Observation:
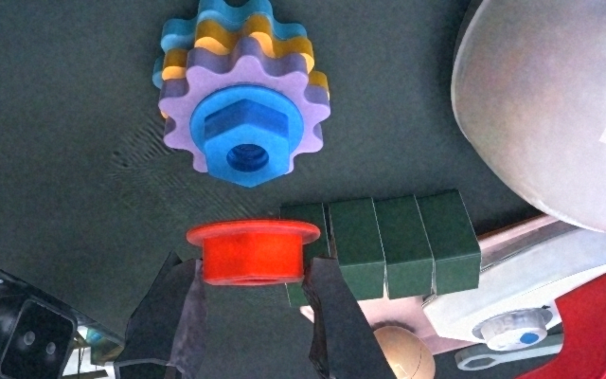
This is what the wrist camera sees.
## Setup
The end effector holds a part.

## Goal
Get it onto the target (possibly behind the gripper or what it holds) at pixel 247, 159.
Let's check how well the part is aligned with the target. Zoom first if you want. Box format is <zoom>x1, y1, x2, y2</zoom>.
<zoom>110, 110, 360, 360</zoom>
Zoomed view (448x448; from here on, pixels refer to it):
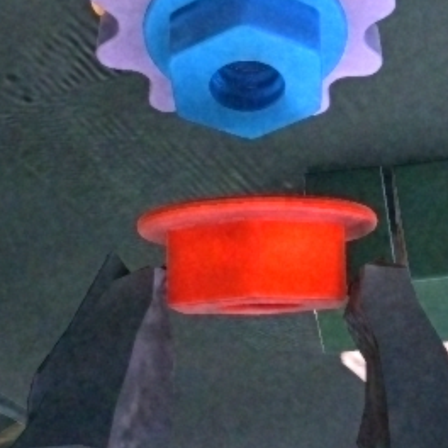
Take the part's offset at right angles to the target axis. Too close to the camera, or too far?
Too far.
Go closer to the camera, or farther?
Closer.
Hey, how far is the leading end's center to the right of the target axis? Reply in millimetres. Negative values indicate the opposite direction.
1.4
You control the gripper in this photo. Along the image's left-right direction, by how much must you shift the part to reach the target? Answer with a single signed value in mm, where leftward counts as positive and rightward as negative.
+1.4 mm
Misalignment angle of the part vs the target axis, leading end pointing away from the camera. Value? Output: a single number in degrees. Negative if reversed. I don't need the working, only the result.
-24
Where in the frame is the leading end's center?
[258, 217]
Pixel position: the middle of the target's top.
[247, 88]
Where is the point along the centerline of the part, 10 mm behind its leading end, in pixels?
[259, 286]
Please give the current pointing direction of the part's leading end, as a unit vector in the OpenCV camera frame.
[-0.04, -0.96, 0.26]
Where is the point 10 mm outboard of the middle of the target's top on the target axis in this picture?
[247, 135]
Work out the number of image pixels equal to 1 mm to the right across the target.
6.2
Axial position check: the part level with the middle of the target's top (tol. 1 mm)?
No
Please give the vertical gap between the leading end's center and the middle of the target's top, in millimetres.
23.9
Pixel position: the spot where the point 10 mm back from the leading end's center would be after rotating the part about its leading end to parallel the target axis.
[260, 276]
